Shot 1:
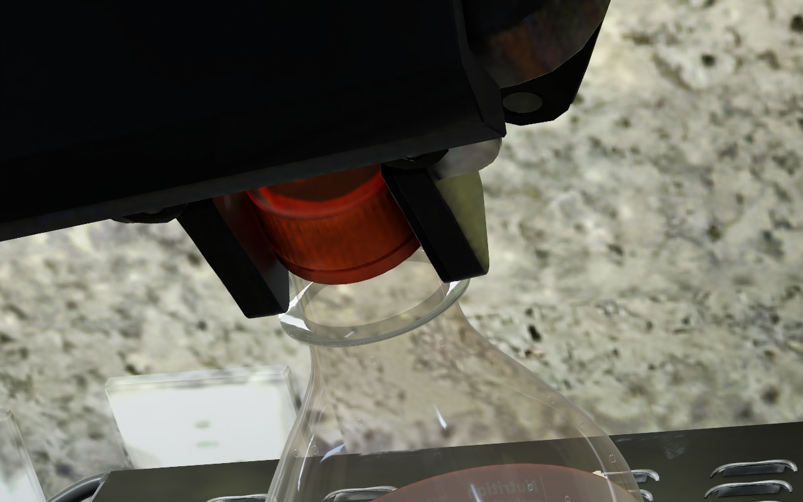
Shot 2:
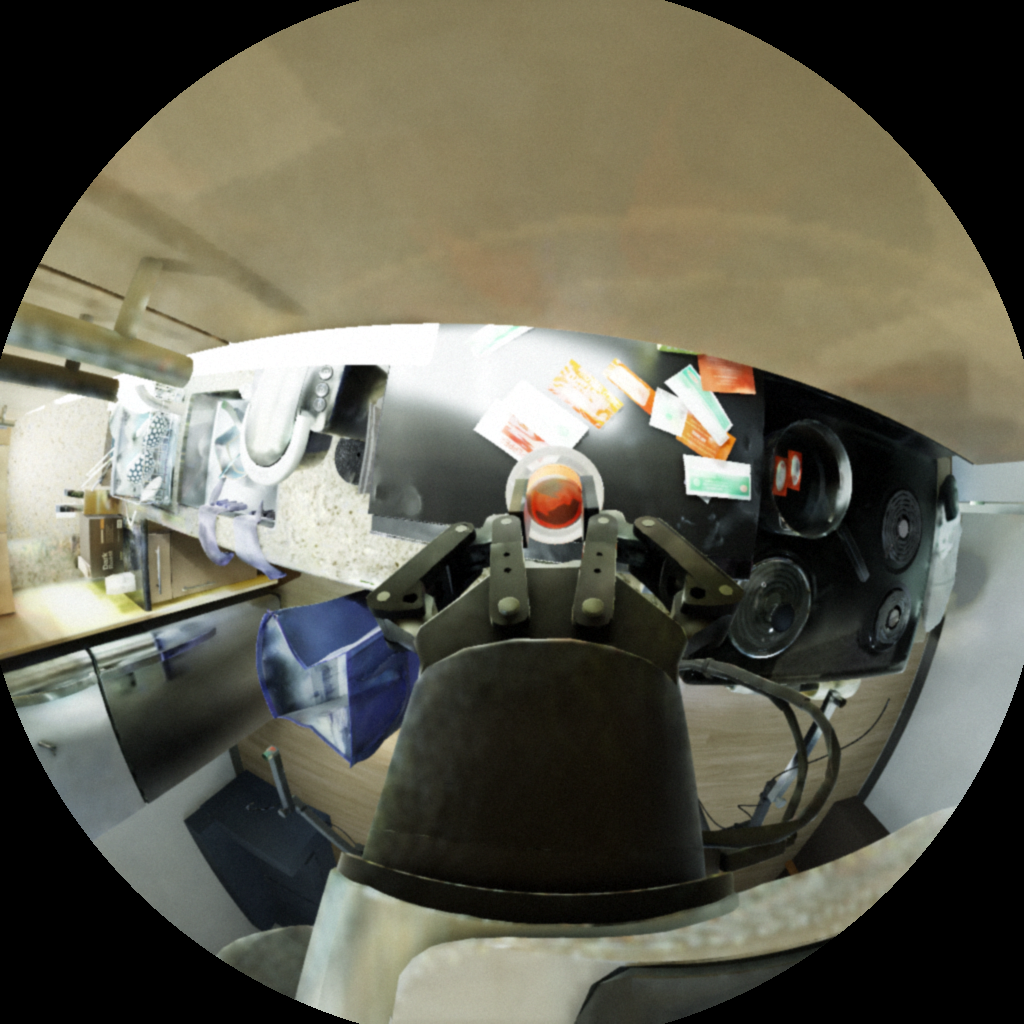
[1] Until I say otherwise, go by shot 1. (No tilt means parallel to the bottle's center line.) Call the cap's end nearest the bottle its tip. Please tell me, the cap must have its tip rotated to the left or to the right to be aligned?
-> To the left.

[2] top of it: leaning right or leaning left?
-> left

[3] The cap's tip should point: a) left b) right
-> a

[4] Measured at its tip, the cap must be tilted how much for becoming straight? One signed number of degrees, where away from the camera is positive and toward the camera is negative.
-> -22°

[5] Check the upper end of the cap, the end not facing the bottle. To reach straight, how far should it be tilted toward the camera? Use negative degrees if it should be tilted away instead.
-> -22°

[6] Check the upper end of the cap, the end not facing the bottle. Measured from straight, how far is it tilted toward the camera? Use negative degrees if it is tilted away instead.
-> 22°

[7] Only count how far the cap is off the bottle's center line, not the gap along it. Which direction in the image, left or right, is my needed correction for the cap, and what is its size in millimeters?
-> Left, 1 mm

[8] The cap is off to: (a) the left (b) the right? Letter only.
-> b

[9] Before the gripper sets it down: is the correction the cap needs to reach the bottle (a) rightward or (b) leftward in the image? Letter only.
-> b
